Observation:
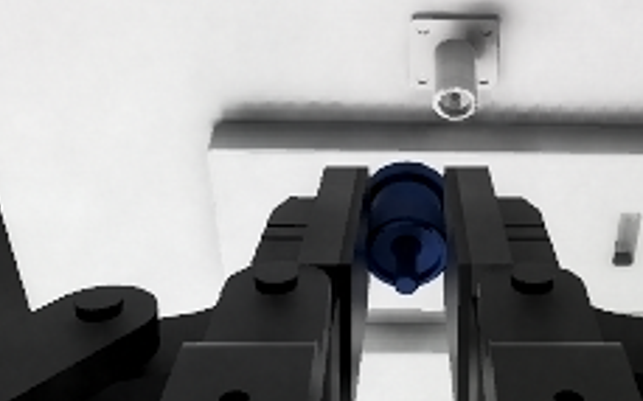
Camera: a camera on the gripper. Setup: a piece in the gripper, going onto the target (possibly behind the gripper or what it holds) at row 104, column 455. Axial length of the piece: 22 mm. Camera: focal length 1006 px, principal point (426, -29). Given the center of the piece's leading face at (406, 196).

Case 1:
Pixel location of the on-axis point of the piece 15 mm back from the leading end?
(406, 256)
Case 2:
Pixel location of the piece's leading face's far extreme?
(407, 232)
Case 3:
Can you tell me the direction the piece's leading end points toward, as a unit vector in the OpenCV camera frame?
[-0.02, -0.39, 0.92]
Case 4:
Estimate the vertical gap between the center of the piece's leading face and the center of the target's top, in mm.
27
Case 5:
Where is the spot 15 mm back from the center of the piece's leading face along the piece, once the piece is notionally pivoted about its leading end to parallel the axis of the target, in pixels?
(404, 269)
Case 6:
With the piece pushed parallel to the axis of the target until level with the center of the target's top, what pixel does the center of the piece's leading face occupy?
(409, 91)
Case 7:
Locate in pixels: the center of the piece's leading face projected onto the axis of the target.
(459, 210)
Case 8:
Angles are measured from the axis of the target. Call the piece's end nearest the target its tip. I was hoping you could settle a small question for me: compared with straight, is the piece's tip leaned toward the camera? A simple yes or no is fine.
No
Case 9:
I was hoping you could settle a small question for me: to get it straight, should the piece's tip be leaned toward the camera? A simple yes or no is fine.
Yes
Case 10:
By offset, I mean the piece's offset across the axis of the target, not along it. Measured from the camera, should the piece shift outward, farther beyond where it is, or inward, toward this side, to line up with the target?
Outward
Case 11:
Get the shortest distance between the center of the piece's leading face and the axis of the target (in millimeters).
9
